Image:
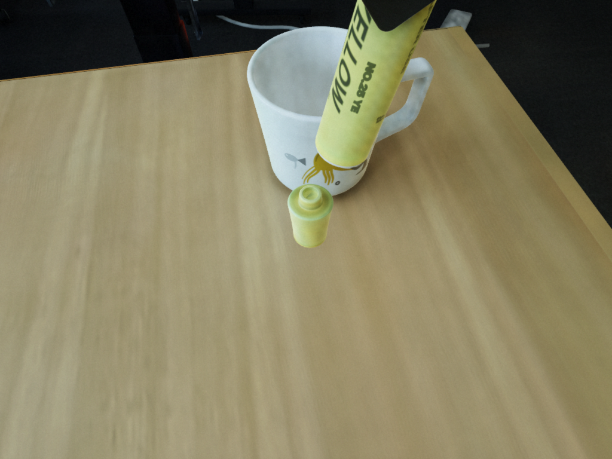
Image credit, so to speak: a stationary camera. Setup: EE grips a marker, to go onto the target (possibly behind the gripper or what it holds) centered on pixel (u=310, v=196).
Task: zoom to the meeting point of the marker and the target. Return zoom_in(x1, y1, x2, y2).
zoom_in(230, 20, 420, 210)
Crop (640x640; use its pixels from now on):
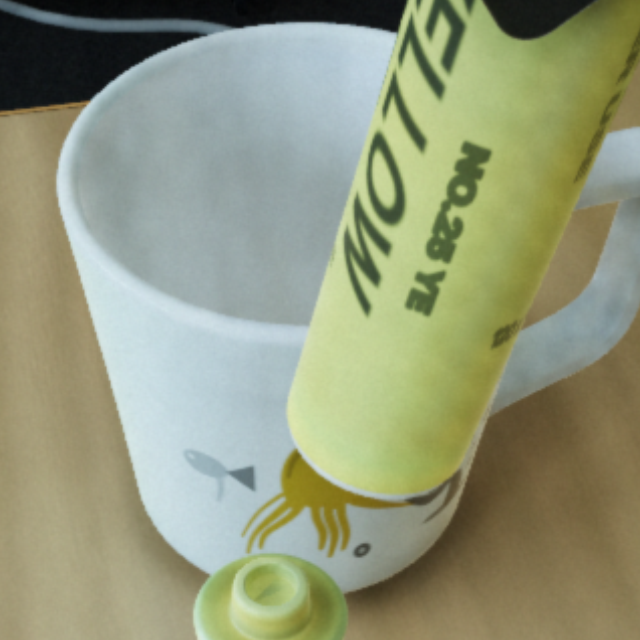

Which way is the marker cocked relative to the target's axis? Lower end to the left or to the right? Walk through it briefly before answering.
Lower end at [373, 434]
30 mm back along its center line: [469, 174]
If it were straight, that would be at [400, 168]
The difference has a component of 69.2 px to the right
At about 12.45 px/mm, that's 69.2 / 12.45 = 5.6 mm
Its back end leans asin(5.6 / 30) = 11° that way, so its lower end points to the left
Final answer: Left

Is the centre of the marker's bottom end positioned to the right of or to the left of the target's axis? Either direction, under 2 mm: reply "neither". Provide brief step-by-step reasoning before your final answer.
Lower end at [373, 434], target at [271, 593]
Gap along the axis ≈ 28.4 mm
Pushed straight on, it lands at [355, 607]
Its miss has a component of 85.1 px to the right
Scale that way ≈ 8.5 px/mm
Offset = 85.1 / 8.5 = 10.0 mm
Final answer: Right

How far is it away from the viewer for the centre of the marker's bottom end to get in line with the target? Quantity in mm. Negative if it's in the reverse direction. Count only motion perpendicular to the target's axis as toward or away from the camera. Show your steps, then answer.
Lower end at [373, 434], target at [271, 593]
Gap along the axis ≈ 28.4 mm
Pushed straight on, it lands at [355, 607]
Its miss has a component of 8.5 px toward the viewer
Scale that way ≈ 6.77 px/mm
Offset = 8.5 / 6.77 = 1.3 mm
Final answer: 1.3
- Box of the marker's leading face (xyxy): [284, 369, 460, 504]
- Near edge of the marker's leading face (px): [371, 503]
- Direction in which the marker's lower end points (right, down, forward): [-0.18, 0.53, 0.83]
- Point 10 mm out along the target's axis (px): [272, 539]
